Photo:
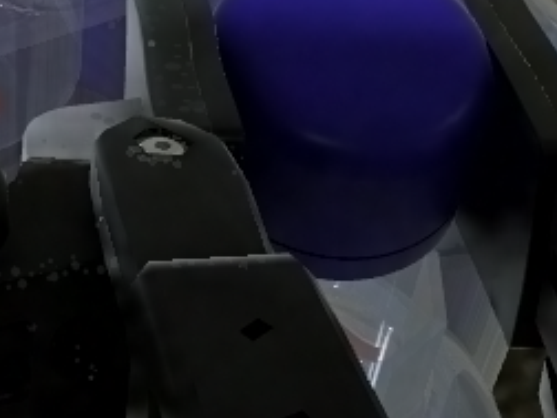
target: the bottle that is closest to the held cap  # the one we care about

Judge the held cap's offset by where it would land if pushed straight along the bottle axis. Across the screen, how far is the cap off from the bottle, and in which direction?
5 mm to the left
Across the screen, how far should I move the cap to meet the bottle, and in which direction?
5 mm to the right
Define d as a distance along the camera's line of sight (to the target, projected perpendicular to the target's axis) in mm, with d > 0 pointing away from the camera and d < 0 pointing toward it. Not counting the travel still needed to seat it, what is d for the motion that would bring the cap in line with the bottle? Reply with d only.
-5
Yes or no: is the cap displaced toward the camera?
No
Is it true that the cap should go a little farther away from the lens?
No
